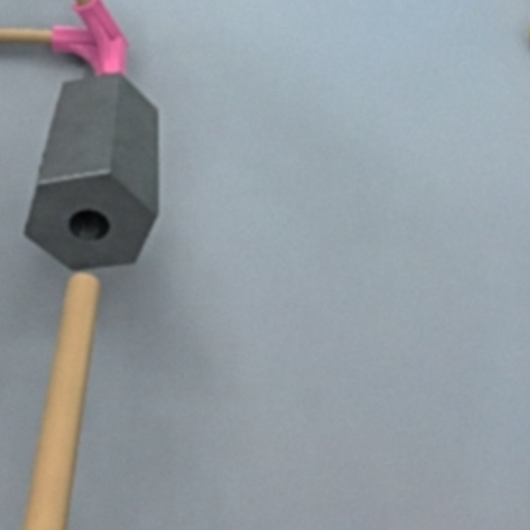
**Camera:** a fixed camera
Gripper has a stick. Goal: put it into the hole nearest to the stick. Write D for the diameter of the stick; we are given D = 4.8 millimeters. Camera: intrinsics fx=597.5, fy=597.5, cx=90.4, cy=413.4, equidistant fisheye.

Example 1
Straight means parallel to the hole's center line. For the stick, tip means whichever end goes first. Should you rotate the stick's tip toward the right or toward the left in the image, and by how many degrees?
Toward the left, 2°
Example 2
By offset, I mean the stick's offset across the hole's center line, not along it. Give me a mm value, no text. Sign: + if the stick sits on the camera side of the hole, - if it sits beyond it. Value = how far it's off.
3.1
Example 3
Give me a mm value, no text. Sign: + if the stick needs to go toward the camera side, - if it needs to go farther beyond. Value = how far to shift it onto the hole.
-3.1
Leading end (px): (84, 283)
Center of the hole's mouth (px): (89, 225)
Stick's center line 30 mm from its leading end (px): (53, 472)
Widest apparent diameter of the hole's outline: 42 px
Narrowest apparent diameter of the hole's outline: 31 px
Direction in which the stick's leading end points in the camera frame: [0.11, -0.84, 0.52]
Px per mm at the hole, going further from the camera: 4.5
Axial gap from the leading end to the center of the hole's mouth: 16.5 mm
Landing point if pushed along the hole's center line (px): (93, 211)
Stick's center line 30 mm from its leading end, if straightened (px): (62, 473)
